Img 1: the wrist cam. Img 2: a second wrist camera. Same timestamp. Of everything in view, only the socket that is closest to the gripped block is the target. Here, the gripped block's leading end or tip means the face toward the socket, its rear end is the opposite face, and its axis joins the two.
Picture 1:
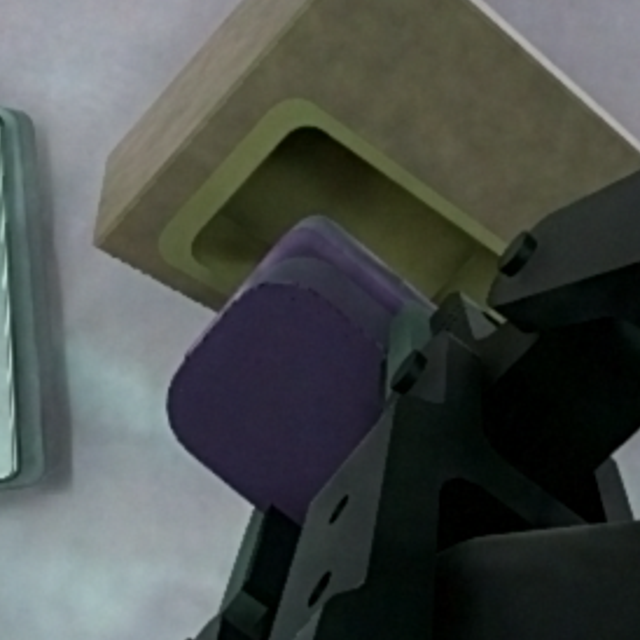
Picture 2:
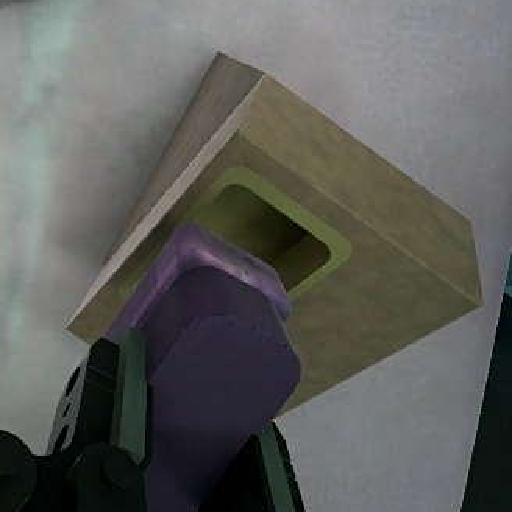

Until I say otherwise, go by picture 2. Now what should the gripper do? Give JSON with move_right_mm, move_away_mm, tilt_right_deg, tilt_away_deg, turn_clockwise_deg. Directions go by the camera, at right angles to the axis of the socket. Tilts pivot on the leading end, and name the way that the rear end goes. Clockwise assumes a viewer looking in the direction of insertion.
{"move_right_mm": 7.3, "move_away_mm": -2.4, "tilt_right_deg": -17, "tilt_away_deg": 24, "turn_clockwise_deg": 1}
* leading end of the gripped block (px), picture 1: [391, 382]
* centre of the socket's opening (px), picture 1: [371, 268]
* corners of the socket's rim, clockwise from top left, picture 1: [302, 115], [537, 282], [427, 393], [179, 253]
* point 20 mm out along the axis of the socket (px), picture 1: [390, 330]
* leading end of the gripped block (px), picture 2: [171, 331]
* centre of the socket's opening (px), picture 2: [221, 274]
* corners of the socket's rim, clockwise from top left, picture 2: [233, 177], [338, 253], [211, 350], [127, 291]
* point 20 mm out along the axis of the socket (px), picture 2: [202, 323]
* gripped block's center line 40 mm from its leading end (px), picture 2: [183, 441]
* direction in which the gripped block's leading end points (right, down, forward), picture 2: [-0.05, -0.25, 0.97]
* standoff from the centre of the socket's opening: 25 mm
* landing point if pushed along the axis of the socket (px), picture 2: [197, 270]
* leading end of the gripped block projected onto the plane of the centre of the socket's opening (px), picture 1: [367, 299]
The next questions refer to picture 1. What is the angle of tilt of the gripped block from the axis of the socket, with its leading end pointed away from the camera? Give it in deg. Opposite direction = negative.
28.3
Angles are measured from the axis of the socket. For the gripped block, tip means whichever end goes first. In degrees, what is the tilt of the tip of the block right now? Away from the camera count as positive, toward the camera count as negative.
+28.3°
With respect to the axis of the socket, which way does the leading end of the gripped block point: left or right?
right
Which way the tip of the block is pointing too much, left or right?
It points too much to the right.
